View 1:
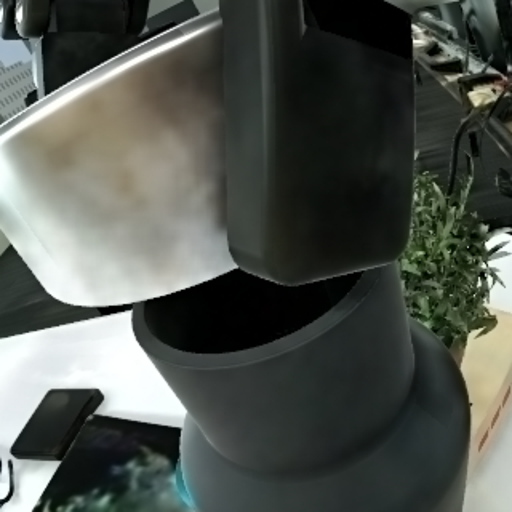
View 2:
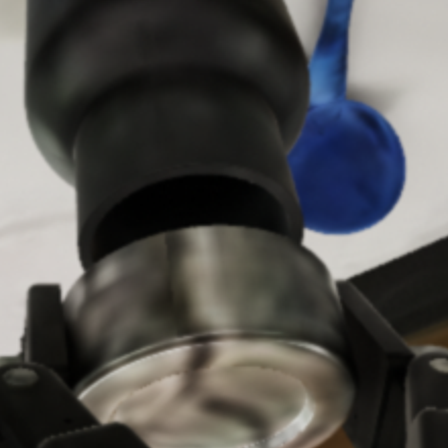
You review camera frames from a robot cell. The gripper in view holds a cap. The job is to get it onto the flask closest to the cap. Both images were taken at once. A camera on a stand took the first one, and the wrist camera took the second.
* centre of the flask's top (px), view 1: [251, 261]
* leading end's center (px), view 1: [199, 186]
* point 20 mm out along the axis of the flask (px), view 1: [202, 160]
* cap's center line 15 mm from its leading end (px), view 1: [153, 100]
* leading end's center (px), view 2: [198, 318]
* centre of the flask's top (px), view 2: [192, 246]
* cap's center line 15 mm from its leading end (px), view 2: [207, 383]
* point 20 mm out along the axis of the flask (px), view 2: [204, 325]
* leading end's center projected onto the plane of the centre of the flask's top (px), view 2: [188, 254]
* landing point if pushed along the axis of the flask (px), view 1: [241, 269]
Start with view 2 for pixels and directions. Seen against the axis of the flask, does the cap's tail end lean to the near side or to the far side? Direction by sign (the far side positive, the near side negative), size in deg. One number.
-1
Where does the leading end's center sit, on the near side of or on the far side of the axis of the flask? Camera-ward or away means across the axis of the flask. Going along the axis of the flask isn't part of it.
far side
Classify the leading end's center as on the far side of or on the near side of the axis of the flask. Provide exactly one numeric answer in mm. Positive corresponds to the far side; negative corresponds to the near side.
2.2
